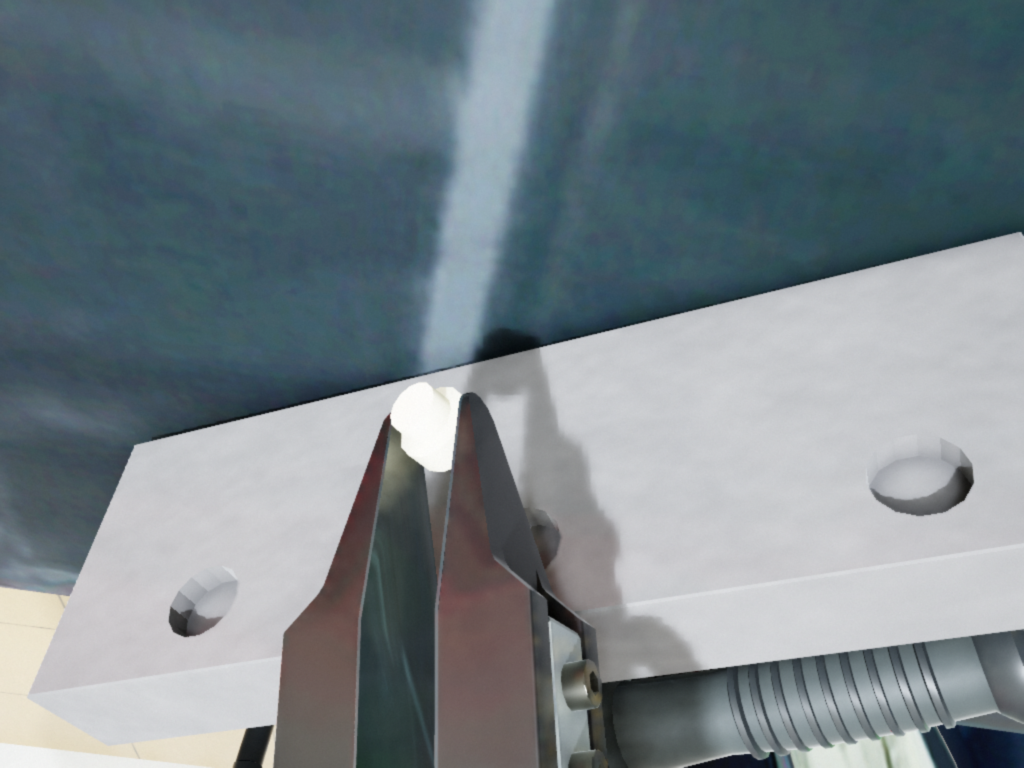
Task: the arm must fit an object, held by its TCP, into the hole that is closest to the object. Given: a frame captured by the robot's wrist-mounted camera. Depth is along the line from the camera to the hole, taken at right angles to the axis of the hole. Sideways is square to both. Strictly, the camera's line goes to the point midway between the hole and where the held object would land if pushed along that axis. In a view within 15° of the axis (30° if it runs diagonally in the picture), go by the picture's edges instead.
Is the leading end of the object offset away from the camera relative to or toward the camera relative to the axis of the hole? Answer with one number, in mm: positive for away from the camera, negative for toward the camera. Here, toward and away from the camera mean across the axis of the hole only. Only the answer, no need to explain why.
-4.9
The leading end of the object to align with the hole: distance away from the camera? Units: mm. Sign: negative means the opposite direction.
4.9
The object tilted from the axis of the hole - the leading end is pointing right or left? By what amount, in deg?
Right, 15 degrees
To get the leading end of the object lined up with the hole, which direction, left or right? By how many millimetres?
Left, 0.4 mm
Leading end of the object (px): (454, 439)
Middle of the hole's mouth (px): (518, 544)
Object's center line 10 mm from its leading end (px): (411, 405)
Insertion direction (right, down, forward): [0.35, 0.66, 0.67]
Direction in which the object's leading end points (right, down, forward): [0.57, 0.52, 0.64]
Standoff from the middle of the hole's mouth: 35.2 mm
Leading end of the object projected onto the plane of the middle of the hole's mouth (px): (532, 561)
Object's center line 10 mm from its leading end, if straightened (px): (426, 396)
